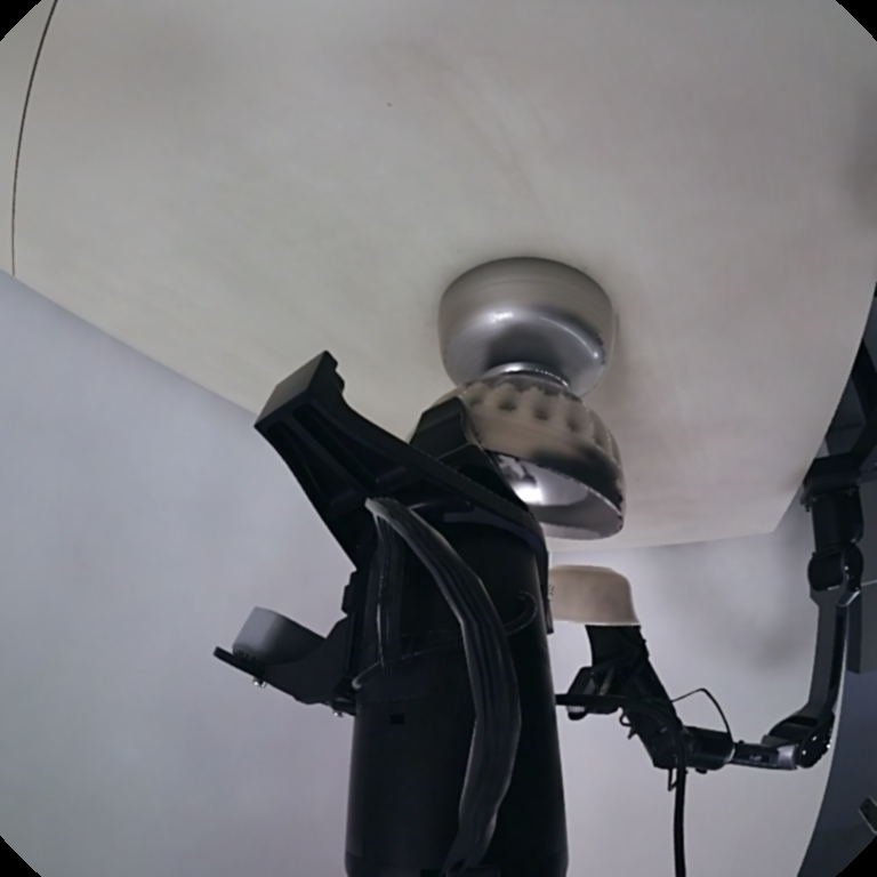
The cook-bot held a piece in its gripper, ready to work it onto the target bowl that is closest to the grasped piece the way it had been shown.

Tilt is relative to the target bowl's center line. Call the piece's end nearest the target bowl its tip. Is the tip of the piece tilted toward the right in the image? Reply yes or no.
yes
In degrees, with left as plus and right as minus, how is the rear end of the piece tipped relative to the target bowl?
+13°
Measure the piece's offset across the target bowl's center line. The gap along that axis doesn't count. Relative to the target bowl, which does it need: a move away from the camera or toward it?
away
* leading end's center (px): (535, 405)
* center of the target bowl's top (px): (524, 396)
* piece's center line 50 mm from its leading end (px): (514, 475)
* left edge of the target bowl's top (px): (478, 395)
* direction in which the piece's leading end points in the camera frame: [0.35, -0.87, 0.36]
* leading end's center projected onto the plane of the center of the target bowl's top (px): (536, 383)
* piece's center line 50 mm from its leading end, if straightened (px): (533, 479)
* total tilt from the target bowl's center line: 13 degrees
